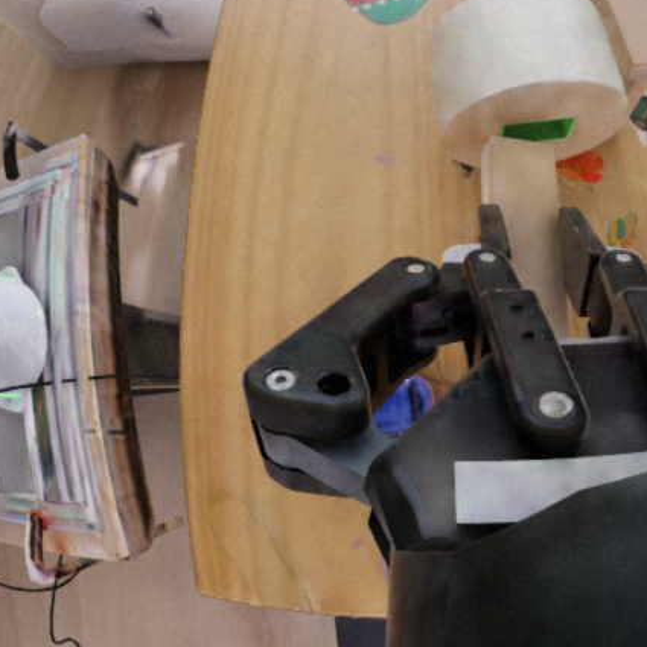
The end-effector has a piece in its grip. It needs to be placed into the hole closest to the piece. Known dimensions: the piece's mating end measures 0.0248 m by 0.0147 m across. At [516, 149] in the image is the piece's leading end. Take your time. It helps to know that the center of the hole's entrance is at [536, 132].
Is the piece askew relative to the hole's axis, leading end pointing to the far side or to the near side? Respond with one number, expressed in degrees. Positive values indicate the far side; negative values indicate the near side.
10
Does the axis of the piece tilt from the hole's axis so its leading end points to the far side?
Yes
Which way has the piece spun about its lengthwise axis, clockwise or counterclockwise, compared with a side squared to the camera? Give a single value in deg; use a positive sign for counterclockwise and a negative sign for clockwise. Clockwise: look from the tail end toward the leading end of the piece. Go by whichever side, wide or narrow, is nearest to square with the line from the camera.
-21
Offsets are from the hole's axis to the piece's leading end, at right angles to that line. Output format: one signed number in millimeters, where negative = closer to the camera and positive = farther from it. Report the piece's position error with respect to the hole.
-15.6
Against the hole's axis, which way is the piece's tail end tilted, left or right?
Left
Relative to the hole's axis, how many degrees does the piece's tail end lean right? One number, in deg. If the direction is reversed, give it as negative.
-6
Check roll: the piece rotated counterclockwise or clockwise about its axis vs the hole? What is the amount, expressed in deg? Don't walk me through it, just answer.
Clockwise, 14 degrees
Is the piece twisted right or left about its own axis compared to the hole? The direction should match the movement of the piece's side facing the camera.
Right
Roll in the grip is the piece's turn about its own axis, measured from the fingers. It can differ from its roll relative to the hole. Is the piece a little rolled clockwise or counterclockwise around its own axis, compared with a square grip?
Clockwise
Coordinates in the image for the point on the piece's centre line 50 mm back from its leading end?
[523, 274]
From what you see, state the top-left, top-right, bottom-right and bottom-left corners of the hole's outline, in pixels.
[504, 125], [574, 117], [566, 137], [501, 145]
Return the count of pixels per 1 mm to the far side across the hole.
1.0
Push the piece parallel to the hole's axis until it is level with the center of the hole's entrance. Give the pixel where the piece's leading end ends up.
[510, 120]
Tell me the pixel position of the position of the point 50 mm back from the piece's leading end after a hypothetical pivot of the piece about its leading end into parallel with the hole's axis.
[540, 278]
